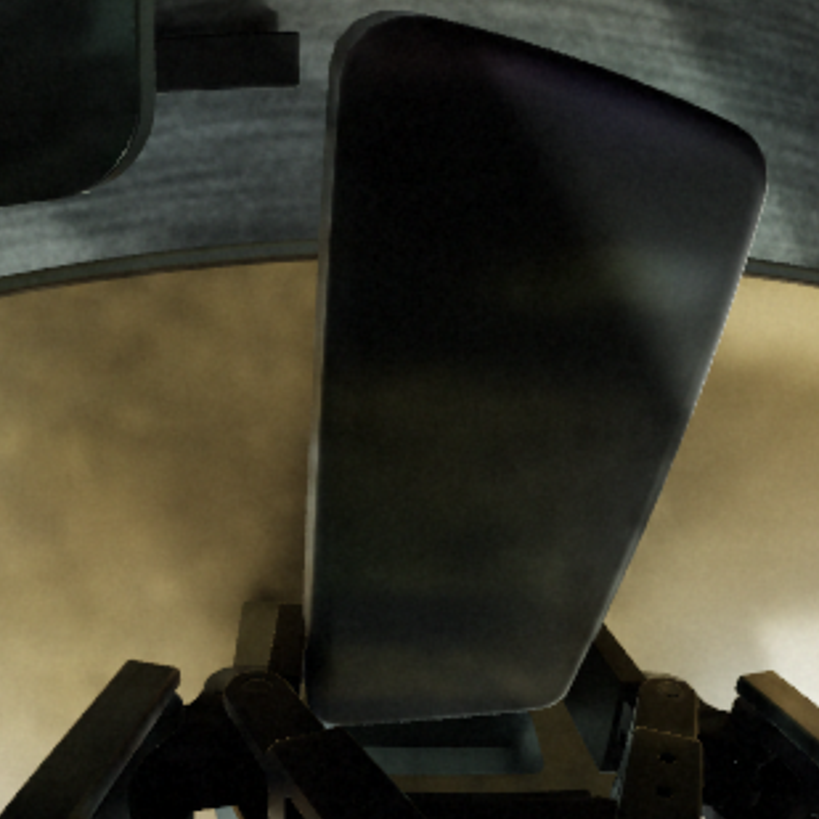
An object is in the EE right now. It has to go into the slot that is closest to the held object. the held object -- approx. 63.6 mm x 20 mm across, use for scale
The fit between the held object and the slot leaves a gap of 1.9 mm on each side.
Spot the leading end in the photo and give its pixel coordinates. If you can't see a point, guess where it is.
(431, 688)
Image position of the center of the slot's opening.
(418, 739)
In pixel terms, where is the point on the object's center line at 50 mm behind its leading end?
(467, 546)
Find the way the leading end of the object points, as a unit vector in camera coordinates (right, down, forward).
[-0.04, 0.67, 0.75]
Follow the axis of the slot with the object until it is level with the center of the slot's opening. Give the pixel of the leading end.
(421, 741)
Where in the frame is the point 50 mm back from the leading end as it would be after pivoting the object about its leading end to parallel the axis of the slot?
(462, 516)
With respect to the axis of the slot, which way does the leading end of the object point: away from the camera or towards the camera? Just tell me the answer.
Away
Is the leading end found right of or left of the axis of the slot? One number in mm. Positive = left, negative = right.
-0.9
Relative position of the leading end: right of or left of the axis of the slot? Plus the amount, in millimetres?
Right, 0.9 mm
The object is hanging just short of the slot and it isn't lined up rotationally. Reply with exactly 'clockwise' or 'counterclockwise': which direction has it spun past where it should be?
counterclockwise
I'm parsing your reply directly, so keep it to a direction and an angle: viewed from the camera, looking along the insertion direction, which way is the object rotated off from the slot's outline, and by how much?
counterclockwise 5°
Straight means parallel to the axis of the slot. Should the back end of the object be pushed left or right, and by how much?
Left, 2°
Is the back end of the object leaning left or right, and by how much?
Right, 2°
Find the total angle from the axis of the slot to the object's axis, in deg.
11°
